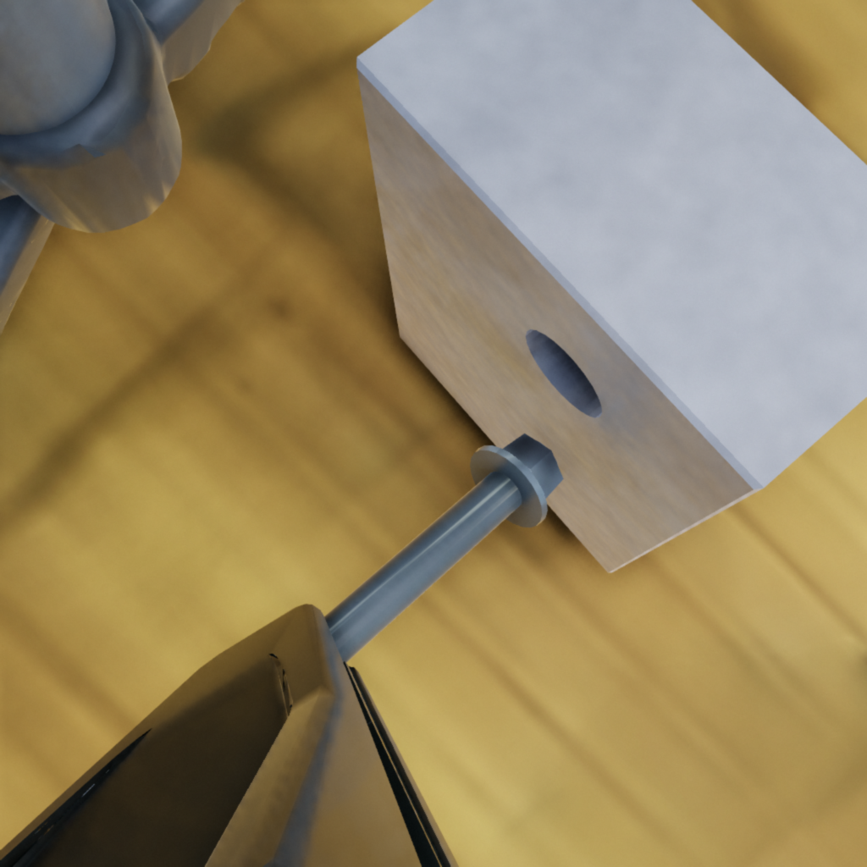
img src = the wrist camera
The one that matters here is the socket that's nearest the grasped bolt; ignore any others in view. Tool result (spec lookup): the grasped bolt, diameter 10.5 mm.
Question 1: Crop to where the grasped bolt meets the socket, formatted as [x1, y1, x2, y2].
[330, 210, 840, 720]
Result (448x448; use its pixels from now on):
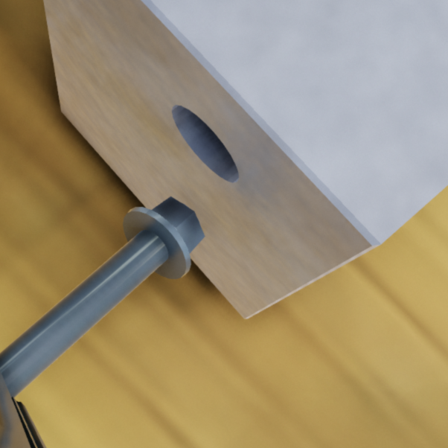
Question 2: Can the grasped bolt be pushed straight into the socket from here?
No. Tilt the grasped bolt's tail end 20 degrees further from the camera, pivoting on its leading end. Move the grasped bolt 5.4 mm toward the top of the picture and 8.5 mm nearer to the camera. Then push it straight in.
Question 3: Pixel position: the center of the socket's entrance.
[204, 144]
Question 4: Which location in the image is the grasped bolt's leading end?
[184, 218]
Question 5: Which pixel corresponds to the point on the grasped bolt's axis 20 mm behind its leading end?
[74, 315]
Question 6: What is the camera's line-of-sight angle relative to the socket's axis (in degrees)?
74
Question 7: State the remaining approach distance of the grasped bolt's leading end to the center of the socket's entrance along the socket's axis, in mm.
5.9 mm
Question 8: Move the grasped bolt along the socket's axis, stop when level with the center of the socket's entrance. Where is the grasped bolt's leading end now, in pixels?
[218, 189]
